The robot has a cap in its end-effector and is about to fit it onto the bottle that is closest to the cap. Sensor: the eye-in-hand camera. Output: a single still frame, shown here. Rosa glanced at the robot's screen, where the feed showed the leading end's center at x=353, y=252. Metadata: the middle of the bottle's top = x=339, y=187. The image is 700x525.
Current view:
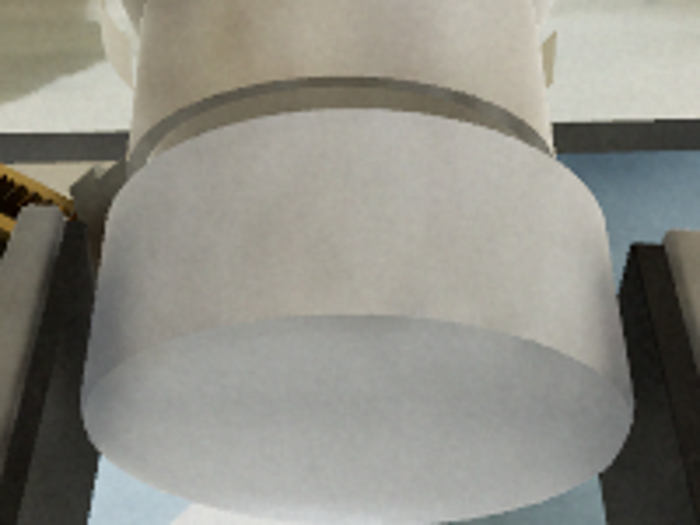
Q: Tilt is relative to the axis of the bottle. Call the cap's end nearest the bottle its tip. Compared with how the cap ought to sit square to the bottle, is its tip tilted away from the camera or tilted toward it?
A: Away from the camera
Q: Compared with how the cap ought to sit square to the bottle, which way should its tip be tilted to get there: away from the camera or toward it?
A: Toward it
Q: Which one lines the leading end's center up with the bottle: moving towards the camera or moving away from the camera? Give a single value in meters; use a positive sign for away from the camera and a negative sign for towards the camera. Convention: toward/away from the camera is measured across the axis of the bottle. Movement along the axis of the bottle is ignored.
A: -0.0009
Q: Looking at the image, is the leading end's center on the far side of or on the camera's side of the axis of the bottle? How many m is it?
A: 0.0009 m to the far side
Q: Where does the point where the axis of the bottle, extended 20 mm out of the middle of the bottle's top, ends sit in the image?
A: x=340, y=373
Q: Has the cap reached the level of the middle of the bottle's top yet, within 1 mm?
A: No
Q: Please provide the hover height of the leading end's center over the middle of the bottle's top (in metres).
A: 0.0070
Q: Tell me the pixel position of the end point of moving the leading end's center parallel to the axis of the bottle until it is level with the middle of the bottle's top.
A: x=352, y=191
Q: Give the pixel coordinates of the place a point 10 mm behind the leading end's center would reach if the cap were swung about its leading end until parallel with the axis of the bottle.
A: x=354, y=346
